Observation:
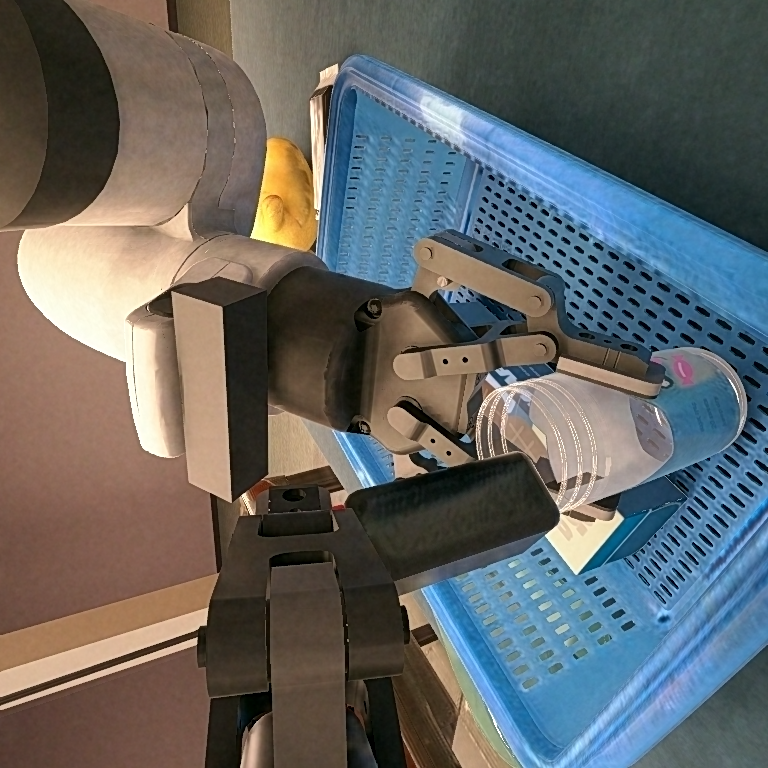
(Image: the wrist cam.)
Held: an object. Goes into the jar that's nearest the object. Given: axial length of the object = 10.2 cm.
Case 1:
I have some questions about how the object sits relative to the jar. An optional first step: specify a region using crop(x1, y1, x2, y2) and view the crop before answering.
crop(330, 340, 690, 700)
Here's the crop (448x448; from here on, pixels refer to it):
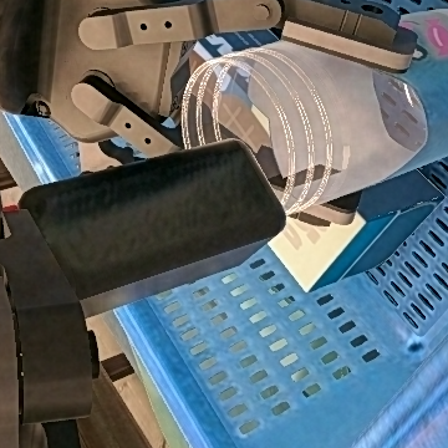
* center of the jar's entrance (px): (230, 140)
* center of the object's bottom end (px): (245, 199)
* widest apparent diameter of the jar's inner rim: 161 px
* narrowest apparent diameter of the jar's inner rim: 95 px
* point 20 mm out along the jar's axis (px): (177, 154)
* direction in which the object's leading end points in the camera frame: [0.89, -0.14, 0.43]
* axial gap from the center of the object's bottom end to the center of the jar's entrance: 2.3 mm
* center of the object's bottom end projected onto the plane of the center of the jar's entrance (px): (251, 197)
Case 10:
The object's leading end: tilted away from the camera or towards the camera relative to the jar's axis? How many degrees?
0 degrees
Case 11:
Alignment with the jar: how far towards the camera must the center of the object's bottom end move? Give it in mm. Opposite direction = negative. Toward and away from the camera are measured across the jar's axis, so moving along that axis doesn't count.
-1.1
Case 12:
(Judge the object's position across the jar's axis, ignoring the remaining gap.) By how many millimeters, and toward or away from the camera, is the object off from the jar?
1.1 mm toward the camera.
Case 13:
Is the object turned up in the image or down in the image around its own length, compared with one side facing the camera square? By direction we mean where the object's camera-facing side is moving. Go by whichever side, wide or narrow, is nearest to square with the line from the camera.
up
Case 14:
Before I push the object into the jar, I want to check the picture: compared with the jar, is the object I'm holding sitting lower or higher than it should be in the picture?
lower
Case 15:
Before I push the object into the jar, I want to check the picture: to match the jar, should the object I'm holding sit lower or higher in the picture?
higher
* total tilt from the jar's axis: 0 degrees
